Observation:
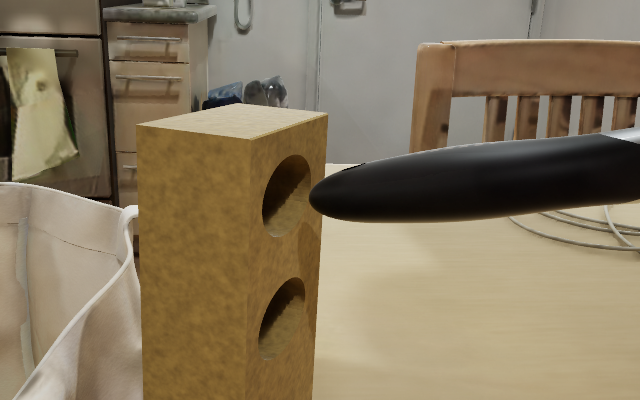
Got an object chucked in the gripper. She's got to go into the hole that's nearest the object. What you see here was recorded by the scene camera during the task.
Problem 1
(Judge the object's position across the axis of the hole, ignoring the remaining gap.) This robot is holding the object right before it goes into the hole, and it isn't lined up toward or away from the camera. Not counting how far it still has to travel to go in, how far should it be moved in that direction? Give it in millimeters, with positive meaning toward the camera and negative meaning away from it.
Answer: +4 mm
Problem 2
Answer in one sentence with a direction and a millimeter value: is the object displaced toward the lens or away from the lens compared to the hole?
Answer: It is displaced 4 mm away from the lens.
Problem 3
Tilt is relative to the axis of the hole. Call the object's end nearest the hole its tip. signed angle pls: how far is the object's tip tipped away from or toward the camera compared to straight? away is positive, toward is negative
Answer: +4°
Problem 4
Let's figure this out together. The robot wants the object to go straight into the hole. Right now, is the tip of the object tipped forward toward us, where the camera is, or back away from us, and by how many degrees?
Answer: Back away from us, 4 degrees.
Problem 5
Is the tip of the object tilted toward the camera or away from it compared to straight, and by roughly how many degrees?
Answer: Away from the camera, 4°
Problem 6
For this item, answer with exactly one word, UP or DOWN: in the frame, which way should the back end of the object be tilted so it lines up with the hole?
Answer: DOWN
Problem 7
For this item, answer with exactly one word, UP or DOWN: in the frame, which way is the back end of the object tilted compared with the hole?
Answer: UP
